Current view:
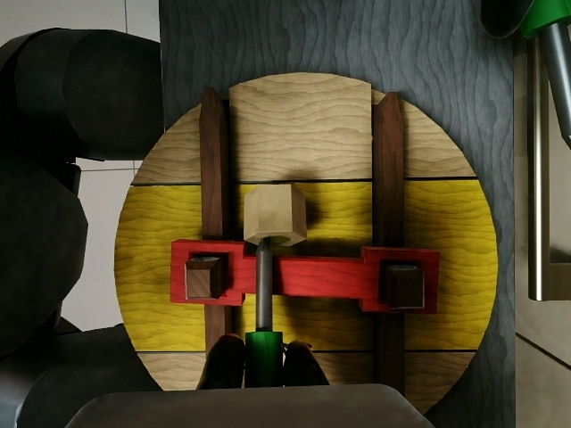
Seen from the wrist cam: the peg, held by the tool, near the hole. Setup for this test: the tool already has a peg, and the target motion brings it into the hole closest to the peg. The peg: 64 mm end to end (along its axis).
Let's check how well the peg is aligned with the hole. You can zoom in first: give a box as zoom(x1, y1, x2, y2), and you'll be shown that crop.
zoom(220, 210, 320, 310)
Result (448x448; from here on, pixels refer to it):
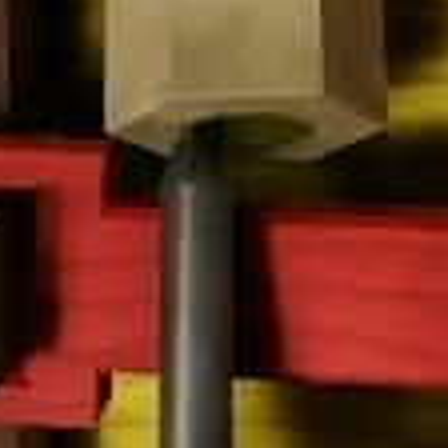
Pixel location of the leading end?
(195, 141)
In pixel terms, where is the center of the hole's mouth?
(247, 131)
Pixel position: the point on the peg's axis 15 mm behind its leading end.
(195, 292)
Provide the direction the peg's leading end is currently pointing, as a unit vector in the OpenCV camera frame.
[-0.02, -0.94, 0.34]
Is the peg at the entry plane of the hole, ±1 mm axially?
yes
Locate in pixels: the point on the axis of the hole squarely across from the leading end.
(247, 134)
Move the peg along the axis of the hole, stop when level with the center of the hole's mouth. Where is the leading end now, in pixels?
(195, 138)
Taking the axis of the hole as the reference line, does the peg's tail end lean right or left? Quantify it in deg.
0 deg
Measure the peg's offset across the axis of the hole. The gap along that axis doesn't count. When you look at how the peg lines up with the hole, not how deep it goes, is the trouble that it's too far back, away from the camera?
Yes
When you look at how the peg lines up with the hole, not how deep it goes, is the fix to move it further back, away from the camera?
No
